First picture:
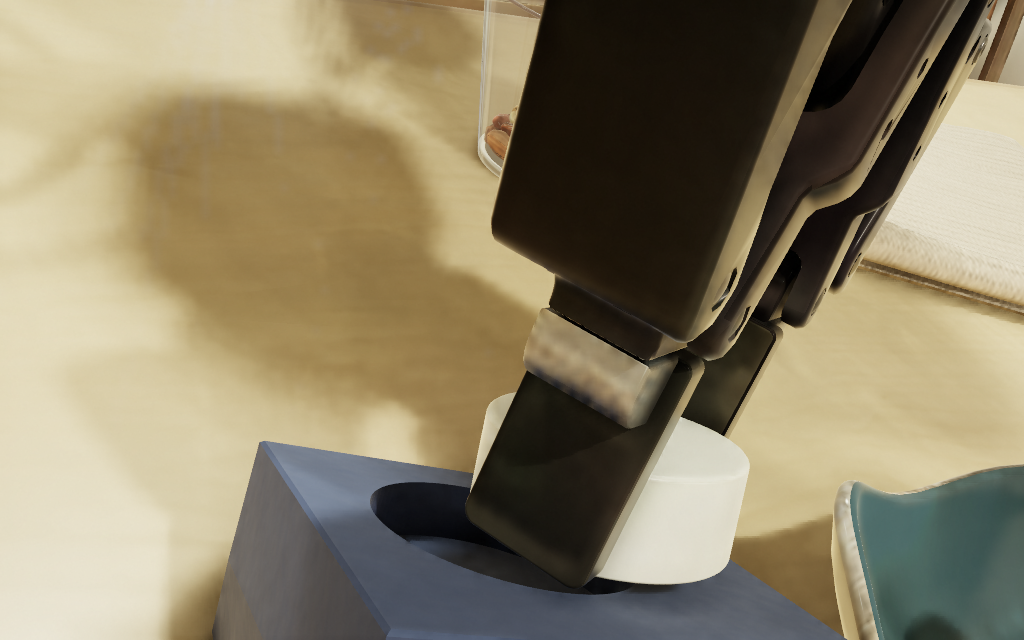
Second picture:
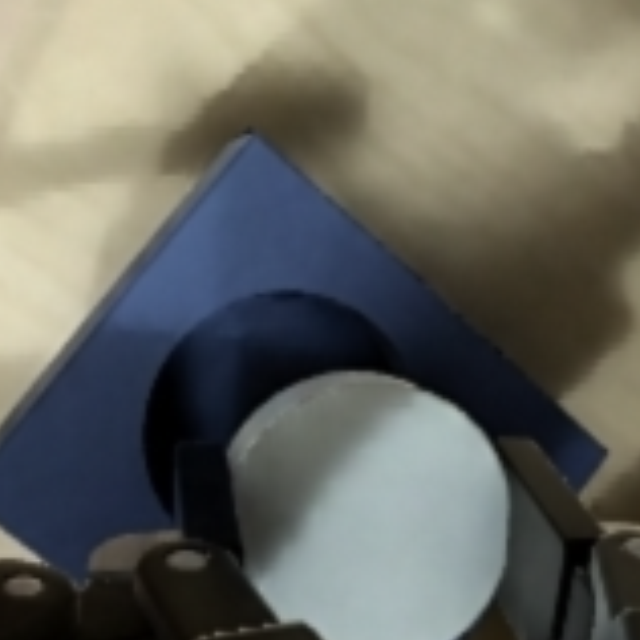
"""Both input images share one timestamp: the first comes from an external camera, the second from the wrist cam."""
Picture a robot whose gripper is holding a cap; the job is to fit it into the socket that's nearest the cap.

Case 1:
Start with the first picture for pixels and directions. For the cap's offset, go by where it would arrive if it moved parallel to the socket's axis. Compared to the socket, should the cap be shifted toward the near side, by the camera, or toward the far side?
Toward the near side, 5.7 mm.
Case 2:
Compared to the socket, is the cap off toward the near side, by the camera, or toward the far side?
Toward the far side, 5.7 mm.
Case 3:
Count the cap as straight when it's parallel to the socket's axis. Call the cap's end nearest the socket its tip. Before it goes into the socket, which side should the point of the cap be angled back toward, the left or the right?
It should be angled back toward the left.
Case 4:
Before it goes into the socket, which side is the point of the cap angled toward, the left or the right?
It's angled toward the right.
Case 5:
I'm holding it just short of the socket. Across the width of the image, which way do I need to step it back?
To the left.
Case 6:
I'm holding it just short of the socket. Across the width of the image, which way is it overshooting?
To the right.
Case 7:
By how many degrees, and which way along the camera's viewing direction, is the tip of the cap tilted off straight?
5° away from the camera
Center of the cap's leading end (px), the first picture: (597, 525)
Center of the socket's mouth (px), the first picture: (504, 533)
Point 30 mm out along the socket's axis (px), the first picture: (555, 358)
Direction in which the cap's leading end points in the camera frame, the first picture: [-0.18, 0.97, 0.18]
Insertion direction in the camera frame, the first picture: [-0.27, 0.96, 0.10]
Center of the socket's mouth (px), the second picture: (285, 433)
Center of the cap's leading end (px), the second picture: (350, 509)
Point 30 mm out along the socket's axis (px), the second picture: (335, 474)
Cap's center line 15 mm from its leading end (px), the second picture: (368, 530)
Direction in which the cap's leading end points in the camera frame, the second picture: [-0.03, -0.02, 1.00]
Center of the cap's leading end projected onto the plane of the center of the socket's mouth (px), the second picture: (343, 503)
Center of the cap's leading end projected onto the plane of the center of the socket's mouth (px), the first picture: (590, 549)
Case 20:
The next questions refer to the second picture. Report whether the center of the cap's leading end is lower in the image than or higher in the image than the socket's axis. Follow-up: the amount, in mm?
Lower, 11.8 mm
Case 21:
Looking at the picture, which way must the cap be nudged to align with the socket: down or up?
Up
